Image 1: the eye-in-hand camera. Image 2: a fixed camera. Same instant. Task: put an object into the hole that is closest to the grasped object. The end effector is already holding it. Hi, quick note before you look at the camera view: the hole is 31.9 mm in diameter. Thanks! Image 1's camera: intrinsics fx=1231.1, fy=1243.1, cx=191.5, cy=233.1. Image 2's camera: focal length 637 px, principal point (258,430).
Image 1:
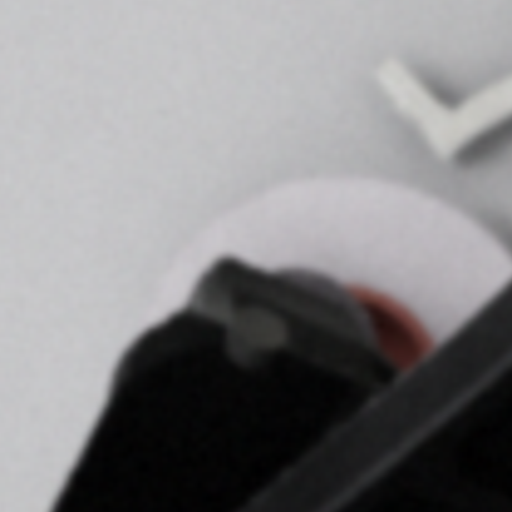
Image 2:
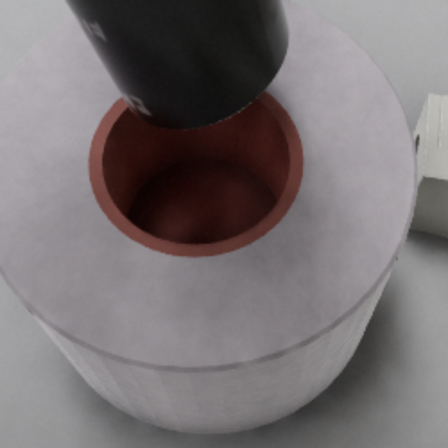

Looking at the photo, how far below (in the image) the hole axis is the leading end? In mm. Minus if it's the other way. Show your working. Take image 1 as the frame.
Leading end at (300,347), hole at (340,387)
Gap along the axis ≈ 10.9 mm
Pushed straight in, it lands at (306,343)
Its miss has a component of 43.6 px toward the top of the picture
Scale that way ≈ 5.69 px/mm
Offset = 43.6 / 5.69 = 7.7 mm
Answer: -7.7
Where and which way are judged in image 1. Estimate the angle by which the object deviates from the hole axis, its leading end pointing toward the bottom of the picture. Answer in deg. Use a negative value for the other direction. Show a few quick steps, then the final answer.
Leading end at (300,347)
10 mm back along its center line: (280,361)
If it were straight, that would be at (294,352)
The difference has a component of 10.2 px toward the bottom of the picture
At about 6.24 px/mm, that's 10.2 / 6.24 = 1.6 mm
Its back end leans asin(1.6 / 10) = 9° that way, so its leading end points toward the top of the picture
Answer: -9
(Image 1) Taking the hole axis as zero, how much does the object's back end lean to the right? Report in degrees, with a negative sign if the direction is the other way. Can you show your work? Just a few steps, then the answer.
Leading end at (300,347)
10 mm back along its center line: (280,361)
If it were straight, that would be at (294,352)
The difference has a component of 14.8 px to the left
At about 6.15 px/mm, that's 14.8 / 6.15 = 2.4 mm
Its back end leans asin(2.4 / 10) = 14° that way, so its leading end points to the right
Answer: -14
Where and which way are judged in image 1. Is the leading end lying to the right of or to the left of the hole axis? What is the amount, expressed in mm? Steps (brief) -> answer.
Leading end at (300,347), hole at (340,387)
Gap along the axis ≈ 10.9 mm
Pushed straight in, it lands at (306,343)
Its miss has a component of 33.3 px to the left
Scale that way ≈ 5.63 px/mm
Offset = 33.3 / 5.63 = 5.9 mm
Answer: Left, 5.9 mm
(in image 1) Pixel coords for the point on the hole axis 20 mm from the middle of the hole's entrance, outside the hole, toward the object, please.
(332,400)
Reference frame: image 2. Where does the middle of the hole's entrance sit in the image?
(196,159)
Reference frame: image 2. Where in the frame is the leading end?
(204,62)
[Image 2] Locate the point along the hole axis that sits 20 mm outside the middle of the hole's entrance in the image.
(184,66)
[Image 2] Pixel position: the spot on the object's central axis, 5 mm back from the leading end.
(193,34)
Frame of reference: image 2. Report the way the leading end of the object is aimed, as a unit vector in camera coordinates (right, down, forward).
[0.27, 0.30, 0.92]
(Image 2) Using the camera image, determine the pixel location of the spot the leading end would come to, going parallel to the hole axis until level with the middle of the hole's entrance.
(209,112)
